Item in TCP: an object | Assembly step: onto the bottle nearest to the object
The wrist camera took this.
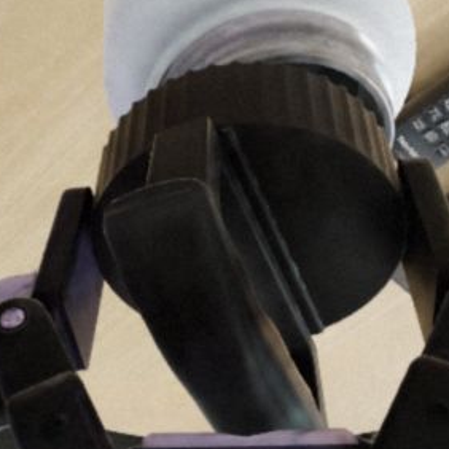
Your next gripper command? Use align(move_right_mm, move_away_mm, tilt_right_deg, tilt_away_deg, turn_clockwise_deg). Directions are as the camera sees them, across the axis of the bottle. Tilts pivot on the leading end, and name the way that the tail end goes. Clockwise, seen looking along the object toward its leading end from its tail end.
align(10.5, 4.6, 6, 1, 0)
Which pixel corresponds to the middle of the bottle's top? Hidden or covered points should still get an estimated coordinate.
[279, 154]
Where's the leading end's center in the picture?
[242, 184]
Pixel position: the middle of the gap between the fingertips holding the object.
[242, 187]
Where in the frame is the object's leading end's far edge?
[268, 278]
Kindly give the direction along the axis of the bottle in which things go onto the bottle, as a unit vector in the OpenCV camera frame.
[-0.04, -0.66, 0.75]
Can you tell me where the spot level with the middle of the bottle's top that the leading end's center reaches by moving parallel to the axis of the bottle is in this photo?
[235, 150]
